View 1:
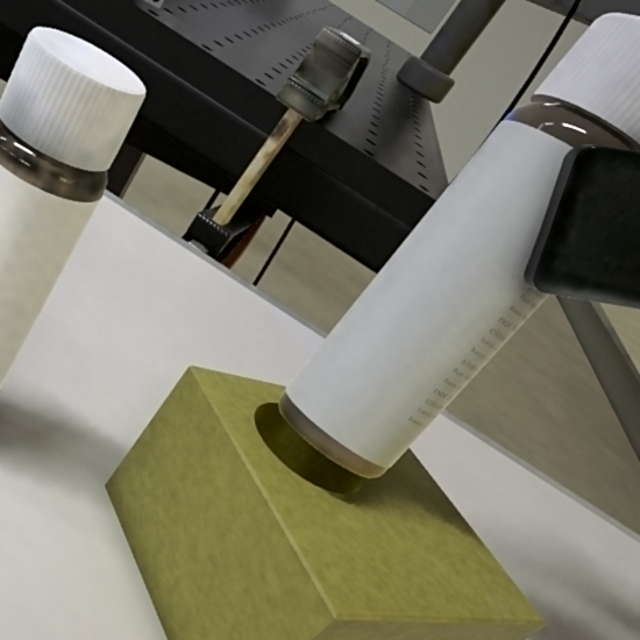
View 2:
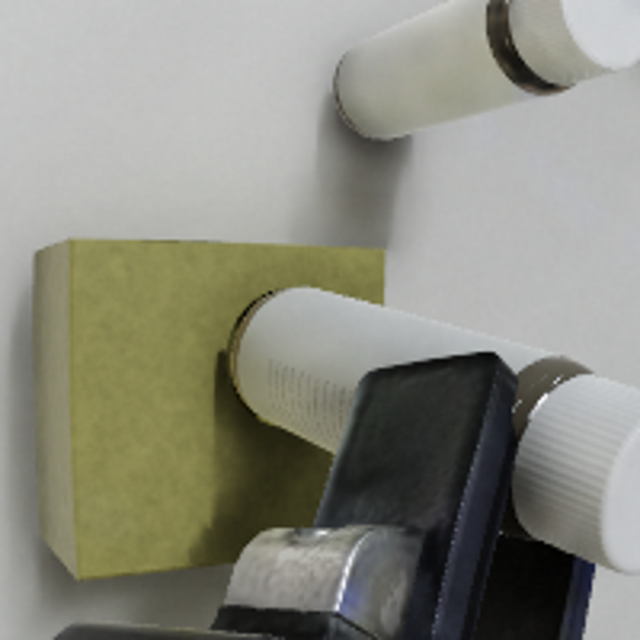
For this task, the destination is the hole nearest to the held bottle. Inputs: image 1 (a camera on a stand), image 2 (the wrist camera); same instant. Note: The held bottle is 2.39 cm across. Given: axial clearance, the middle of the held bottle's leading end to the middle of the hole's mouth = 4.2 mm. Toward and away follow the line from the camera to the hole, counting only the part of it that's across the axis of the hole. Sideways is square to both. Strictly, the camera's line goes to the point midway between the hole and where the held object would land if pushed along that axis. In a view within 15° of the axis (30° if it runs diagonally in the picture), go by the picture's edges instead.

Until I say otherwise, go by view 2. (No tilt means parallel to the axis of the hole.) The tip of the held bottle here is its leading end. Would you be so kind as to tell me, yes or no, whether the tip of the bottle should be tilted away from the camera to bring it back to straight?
Yes
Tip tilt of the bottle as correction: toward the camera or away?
As correction, the tip should be tilted 9.7° away from the camera.
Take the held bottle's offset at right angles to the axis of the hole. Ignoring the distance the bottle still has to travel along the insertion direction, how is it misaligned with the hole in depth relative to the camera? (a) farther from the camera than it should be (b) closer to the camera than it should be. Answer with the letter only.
b
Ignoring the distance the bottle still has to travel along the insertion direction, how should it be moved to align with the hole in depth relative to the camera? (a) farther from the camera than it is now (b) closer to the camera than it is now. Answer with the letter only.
a
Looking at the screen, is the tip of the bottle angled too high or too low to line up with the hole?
Too high
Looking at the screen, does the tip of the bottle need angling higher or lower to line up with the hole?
Lower
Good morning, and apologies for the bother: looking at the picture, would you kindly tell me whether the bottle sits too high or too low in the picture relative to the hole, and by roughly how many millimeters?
Too high, by 1 mm
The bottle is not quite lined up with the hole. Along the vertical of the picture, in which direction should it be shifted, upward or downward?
Downward
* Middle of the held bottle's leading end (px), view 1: [324, 441]
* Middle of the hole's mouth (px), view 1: [308, 446]
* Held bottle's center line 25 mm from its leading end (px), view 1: [416, 334]
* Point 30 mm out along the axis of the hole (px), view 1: [414, 328]
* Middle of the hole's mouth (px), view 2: [291, 357]
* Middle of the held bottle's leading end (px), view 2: [286, 352]
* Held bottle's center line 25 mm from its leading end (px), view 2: [375, 385]
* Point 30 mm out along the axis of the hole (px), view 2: [375, 367]
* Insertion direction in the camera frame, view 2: [-0.55, -0.10, 0.83]
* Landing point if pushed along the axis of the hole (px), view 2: [276, 351]
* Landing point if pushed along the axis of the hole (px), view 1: [311, 456]
